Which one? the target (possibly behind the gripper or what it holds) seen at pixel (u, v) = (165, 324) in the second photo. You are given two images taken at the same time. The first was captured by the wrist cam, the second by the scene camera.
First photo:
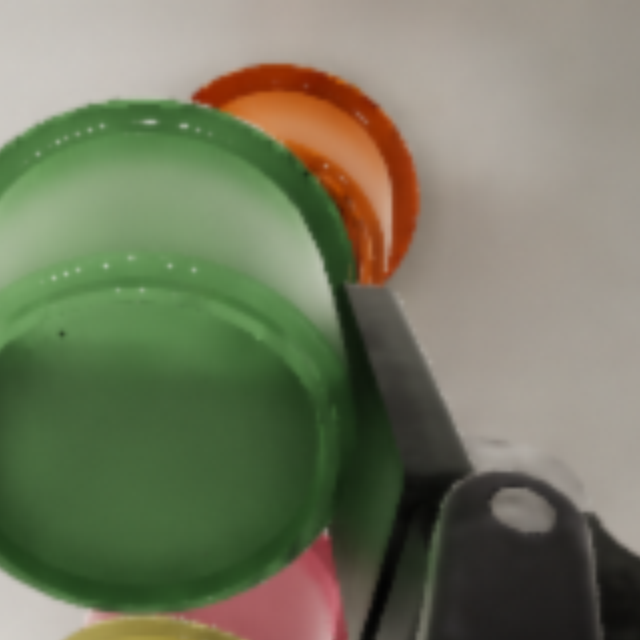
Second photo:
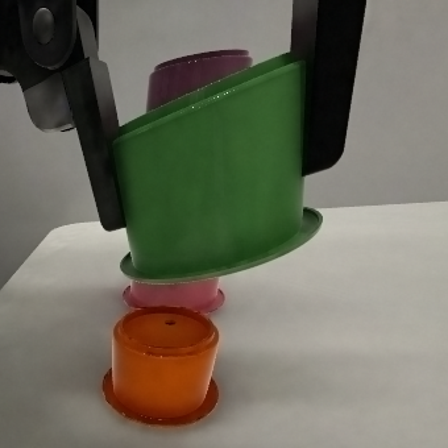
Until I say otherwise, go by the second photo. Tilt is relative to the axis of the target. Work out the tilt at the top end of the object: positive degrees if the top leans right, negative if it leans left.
-14°
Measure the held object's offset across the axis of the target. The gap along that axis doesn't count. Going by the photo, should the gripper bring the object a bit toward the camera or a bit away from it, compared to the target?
A bit away from the camera, 6.5 mm.
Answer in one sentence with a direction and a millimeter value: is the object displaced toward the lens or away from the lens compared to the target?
It is displaced 6.5 mm toward the lens.
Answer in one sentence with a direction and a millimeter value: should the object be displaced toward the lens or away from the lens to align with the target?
It should be displaced 6.5 mm away from the lens.
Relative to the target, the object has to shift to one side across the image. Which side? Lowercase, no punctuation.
left
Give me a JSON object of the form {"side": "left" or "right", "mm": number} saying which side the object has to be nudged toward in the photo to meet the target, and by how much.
{"side": "left", "mm": 10.5}
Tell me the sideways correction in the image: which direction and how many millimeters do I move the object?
Left, 10.5 mm
